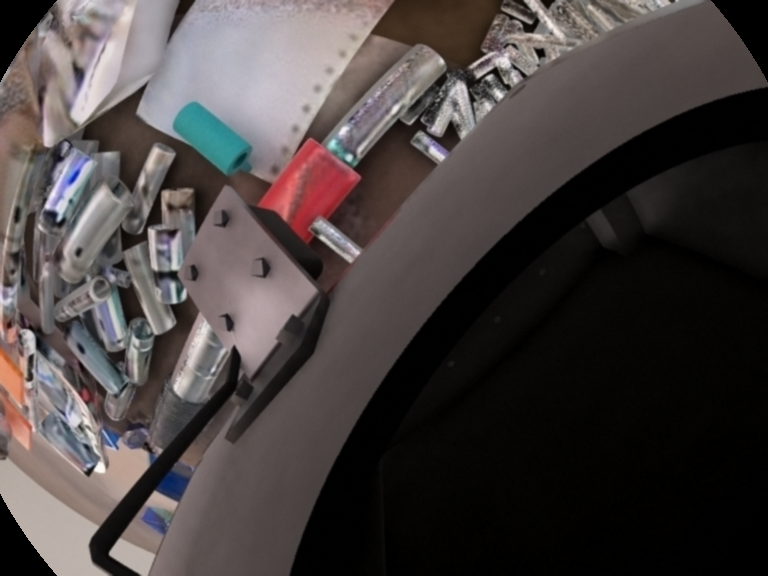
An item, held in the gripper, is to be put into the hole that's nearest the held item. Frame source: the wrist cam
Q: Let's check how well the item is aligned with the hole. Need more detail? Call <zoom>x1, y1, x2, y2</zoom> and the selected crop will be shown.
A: <zoom>210, 100, 400, 290</zoom>
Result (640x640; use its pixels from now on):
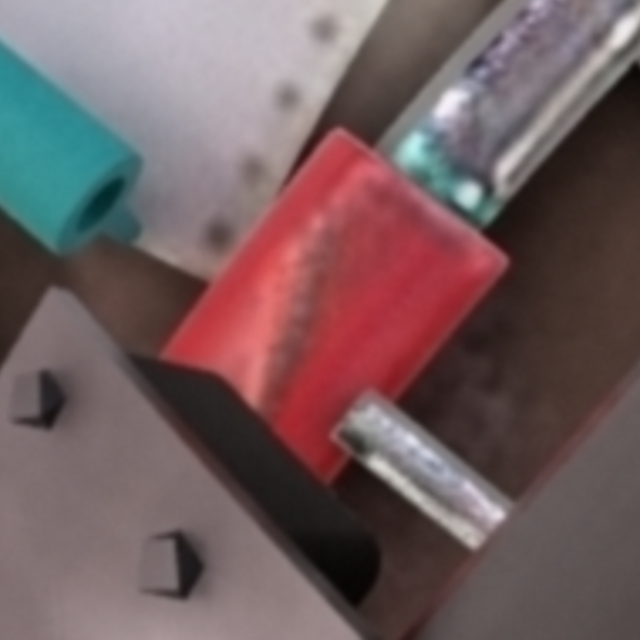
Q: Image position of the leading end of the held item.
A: (349, 411)
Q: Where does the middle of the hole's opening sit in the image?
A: (100, 205)
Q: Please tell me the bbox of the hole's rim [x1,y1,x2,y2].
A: [76, 176, 124, 233]
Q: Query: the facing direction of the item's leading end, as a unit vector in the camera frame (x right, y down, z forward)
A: [-0.73, -0.58, -0.35]
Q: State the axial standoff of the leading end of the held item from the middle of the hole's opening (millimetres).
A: 47
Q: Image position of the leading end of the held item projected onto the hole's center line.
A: (349, 412)
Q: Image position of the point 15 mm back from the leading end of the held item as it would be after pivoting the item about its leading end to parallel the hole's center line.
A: (429, 478)
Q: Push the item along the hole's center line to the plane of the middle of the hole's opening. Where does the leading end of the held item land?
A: (104, 207)
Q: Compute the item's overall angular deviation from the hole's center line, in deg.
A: 1
